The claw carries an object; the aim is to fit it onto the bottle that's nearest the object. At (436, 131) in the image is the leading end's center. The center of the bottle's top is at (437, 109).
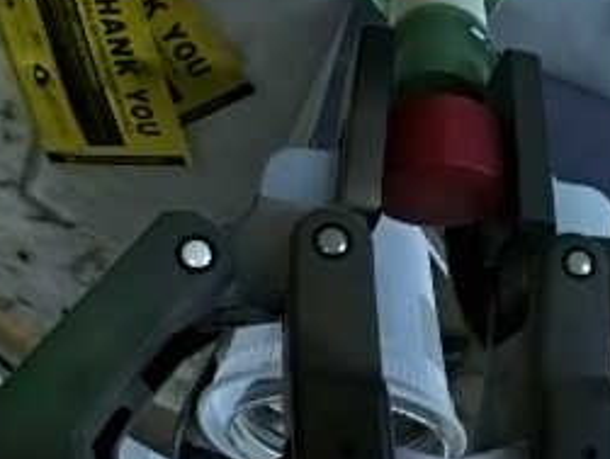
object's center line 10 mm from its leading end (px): (437, 176)
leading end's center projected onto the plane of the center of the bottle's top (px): (436, 110)
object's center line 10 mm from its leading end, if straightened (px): (437, 164)

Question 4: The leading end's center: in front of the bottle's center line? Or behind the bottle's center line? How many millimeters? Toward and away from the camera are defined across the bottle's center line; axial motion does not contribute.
0 mm

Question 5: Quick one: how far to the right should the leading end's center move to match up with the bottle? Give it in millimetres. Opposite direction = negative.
0

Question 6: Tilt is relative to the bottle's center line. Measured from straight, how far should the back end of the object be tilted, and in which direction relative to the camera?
19°, toward the camera

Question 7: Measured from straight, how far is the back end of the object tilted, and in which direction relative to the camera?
19°, away from the camera
